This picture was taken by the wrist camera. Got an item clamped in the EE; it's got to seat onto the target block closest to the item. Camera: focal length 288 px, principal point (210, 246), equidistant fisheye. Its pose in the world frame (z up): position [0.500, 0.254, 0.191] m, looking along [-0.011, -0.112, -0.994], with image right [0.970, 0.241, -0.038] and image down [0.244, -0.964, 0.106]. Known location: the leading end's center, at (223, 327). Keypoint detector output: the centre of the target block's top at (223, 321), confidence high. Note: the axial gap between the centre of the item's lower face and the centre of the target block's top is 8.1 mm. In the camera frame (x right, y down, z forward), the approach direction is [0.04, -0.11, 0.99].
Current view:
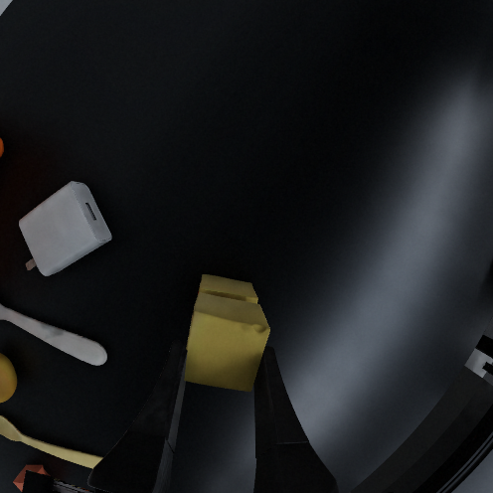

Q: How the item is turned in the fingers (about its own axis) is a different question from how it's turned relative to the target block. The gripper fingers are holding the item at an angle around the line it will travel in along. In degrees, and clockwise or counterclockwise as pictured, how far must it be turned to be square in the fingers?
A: 7 degrees, counterclockwise
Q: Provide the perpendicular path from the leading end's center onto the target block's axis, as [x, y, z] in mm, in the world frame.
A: [-0.1, 0.3, 0.0]
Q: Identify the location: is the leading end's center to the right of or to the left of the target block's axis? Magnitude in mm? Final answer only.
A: 0.0 mm
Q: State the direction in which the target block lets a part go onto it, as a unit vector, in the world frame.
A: [0.00, 0.00, -1.00]
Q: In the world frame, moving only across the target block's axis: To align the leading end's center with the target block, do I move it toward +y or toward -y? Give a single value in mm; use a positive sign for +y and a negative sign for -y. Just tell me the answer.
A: +0.3
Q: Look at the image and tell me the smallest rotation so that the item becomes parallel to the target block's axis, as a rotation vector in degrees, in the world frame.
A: [0, 0, 0]
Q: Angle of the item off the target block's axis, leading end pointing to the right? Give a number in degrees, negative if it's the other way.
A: 0
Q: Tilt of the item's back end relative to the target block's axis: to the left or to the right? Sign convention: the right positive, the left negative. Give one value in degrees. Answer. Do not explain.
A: 0
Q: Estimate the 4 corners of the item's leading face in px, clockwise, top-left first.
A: (198, 291), (260, 303), (246, 359), (187, 349)
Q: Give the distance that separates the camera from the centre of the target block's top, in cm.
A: 16.6 cm
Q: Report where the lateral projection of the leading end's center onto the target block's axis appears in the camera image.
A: (223, 326)
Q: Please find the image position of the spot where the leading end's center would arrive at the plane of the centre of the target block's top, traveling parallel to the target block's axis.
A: (223, 322)
